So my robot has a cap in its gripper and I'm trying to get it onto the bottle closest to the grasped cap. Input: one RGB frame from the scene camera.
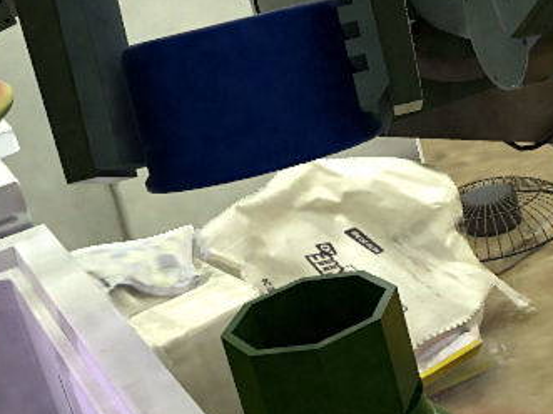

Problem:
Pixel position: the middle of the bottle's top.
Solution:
(309, 310)
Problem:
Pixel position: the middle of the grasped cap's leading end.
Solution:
(267, 158)
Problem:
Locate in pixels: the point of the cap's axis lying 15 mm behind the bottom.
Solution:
(237, 47)
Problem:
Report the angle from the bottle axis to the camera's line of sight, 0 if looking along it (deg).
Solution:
66.7 degrees
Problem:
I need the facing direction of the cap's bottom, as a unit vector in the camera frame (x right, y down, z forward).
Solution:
[0.23, 0.96, 0.14]
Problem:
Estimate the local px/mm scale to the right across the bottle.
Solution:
7.2
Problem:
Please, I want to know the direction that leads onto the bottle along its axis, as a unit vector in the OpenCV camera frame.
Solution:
[0.21, 0.93, 0.31]
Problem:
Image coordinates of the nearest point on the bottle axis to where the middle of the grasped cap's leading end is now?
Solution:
(264, 149)
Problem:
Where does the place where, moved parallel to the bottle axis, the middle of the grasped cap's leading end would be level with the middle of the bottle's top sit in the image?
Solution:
(312, 322)
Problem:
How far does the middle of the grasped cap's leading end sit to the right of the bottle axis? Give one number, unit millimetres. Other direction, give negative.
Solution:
0.0
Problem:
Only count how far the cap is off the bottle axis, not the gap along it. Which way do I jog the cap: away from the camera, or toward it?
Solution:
away
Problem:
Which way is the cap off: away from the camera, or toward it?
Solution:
toward
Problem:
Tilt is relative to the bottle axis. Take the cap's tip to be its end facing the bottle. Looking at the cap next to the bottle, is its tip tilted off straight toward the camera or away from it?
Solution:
Its tip is tilted off toward the camera.
